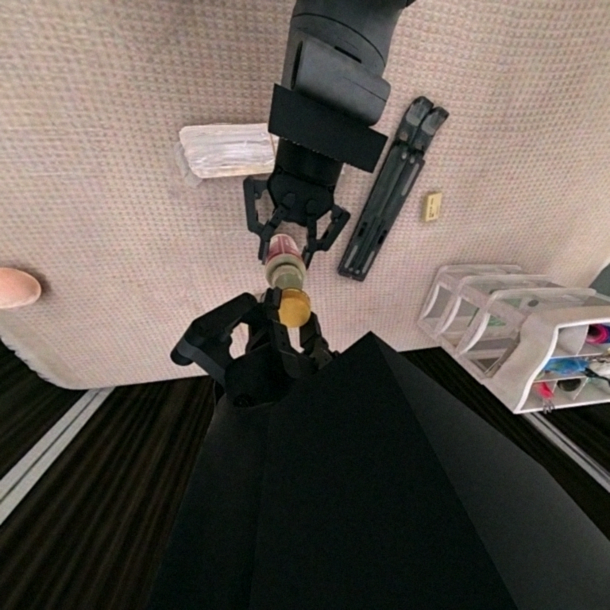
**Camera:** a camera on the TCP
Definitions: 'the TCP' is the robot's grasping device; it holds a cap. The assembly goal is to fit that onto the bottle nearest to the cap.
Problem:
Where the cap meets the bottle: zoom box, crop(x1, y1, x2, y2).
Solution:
crop(230, 250, 330, 350)
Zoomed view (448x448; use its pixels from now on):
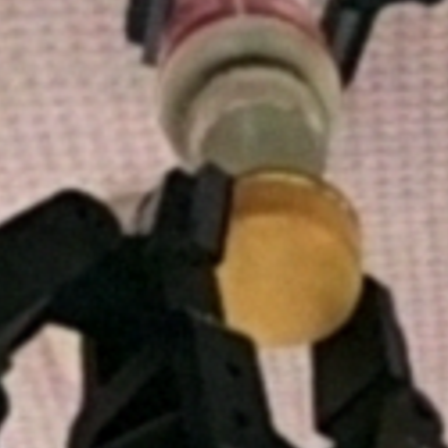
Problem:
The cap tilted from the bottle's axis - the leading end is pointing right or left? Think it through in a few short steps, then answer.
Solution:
Leading end at [279, 238]
10 mm back along its center line: [275, 264]
If it were straight, that would be at [282, 260]
The difference has a component of 7.5 px left
At about 4.43 px/mm, that's 7.5 / 4.43 = 1.7 mm
Its back end leans asin(1.7 / 10) = 10° that way, so its leading end points right
So: right
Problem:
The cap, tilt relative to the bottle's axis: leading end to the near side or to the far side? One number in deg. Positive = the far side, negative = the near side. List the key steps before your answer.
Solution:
If it were straight, the cap would be seen about 31° from end-on
It's seen about 36° from end-on
Its back end leans 36 - 31 = 5° to the far side, so its leading end points to the near side
So: -5
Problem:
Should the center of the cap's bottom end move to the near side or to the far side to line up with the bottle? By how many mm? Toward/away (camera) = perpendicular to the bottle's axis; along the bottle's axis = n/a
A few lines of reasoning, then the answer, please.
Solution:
Leading end at [279, 238], bottle at [259, 162]
Gap along the axis ≈ 19.6 mm
Pushed straight on, it lands at [273, 200]
Its miss has a component of 39.6 px to the far side
Scale that way ≈ 3.54 px/mm
Offset = 39.6 / 3.54 = 11.2 mm
So: near side, 11.2 mm
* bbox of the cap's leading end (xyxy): [194, 166, 363, 302]
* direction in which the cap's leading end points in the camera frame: [0.03, -0.59, 0.80]
